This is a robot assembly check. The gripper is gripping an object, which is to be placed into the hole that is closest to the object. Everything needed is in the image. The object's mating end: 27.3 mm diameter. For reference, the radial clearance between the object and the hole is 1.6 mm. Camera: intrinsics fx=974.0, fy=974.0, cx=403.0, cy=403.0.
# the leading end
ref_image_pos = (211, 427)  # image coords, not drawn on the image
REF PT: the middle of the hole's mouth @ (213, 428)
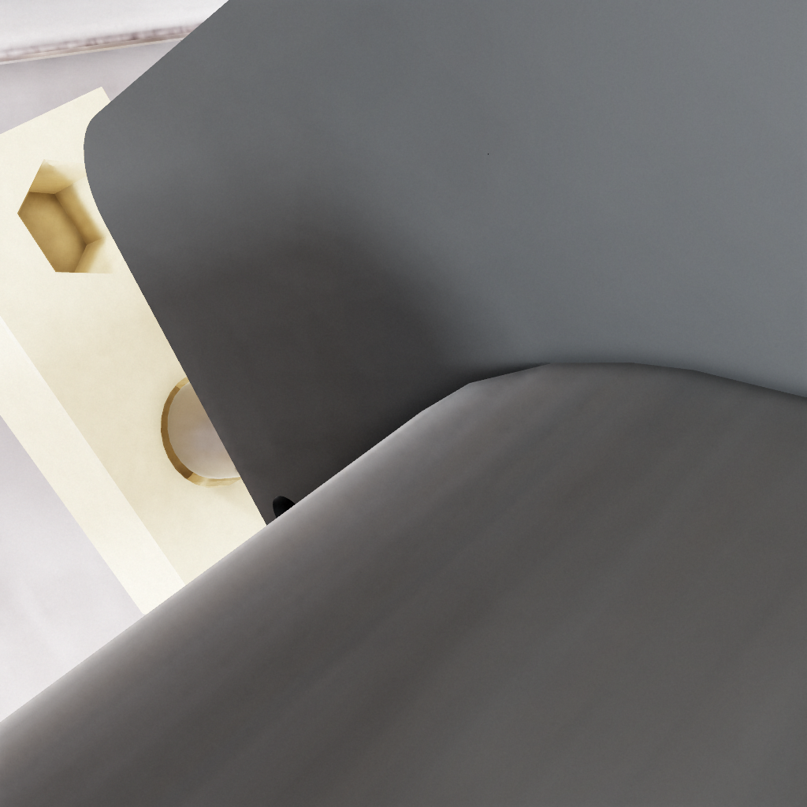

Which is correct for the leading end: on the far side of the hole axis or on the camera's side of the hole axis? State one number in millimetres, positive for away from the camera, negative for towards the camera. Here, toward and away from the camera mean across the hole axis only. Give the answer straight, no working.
-2
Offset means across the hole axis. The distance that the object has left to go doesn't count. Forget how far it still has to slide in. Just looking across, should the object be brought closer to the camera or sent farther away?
farther away
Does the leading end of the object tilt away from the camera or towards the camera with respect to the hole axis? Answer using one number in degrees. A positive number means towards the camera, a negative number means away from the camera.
-1
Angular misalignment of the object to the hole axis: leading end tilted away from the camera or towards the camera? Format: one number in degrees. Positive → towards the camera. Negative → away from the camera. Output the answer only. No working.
-1
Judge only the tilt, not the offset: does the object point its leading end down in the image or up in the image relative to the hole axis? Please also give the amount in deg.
Down, 3°
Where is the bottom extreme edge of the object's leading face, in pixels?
(218, 478)
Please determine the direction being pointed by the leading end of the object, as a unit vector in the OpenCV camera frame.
[-0.67, 0.14, 0.73]
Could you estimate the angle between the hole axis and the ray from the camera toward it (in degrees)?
33°
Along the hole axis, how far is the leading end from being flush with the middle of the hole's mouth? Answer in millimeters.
2 mm
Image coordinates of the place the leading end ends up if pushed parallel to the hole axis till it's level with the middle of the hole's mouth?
(207, 428)
